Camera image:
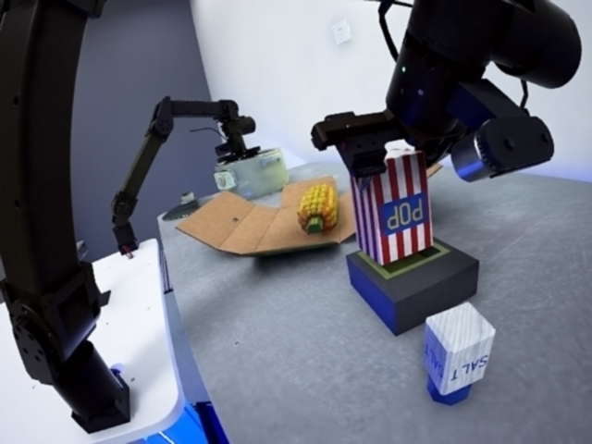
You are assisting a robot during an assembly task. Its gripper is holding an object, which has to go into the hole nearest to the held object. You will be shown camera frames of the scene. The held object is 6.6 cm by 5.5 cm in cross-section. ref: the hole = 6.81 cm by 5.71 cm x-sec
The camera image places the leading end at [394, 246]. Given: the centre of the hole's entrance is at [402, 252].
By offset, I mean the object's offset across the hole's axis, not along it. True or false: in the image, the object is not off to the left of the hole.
False
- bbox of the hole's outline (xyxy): [365, 235, 441, 273]
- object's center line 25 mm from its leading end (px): [392, 225]
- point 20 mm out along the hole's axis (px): [401, 236]
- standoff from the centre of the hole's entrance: 9.9 mm
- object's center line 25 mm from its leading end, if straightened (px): [392, 225]
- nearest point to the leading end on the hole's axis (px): [402, 244]
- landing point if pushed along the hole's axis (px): [395, 254]
